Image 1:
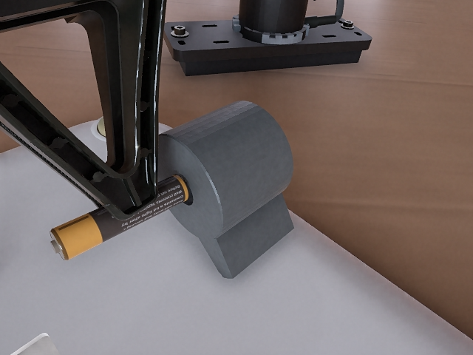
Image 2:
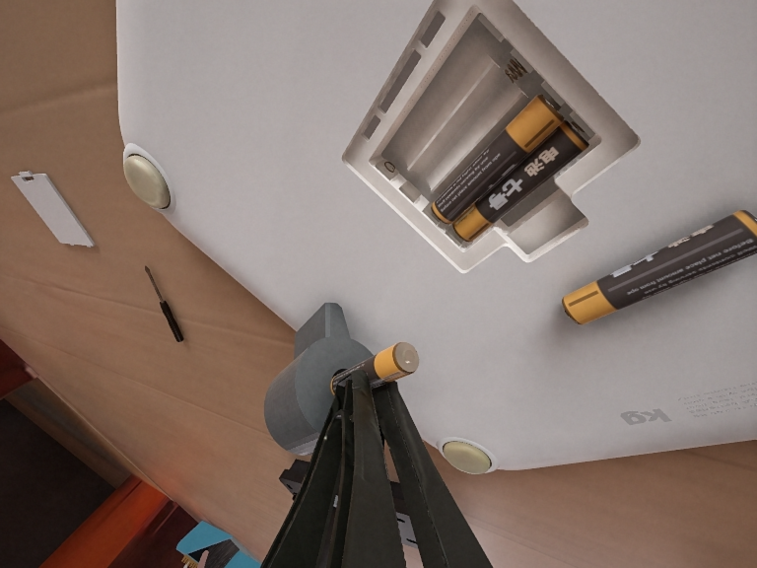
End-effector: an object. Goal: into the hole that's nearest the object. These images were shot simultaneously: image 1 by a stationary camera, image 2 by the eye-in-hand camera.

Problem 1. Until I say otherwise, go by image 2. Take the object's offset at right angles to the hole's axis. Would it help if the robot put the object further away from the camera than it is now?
Yes

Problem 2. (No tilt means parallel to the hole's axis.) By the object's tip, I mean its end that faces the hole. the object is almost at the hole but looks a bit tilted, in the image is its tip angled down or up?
its tip is angled up.

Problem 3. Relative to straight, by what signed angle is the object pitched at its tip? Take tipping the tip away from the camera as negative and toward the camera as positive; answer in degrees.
-3°

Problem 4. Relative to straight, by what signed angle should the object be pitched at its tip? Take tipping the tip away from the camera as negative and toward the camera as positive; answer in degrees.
+3°
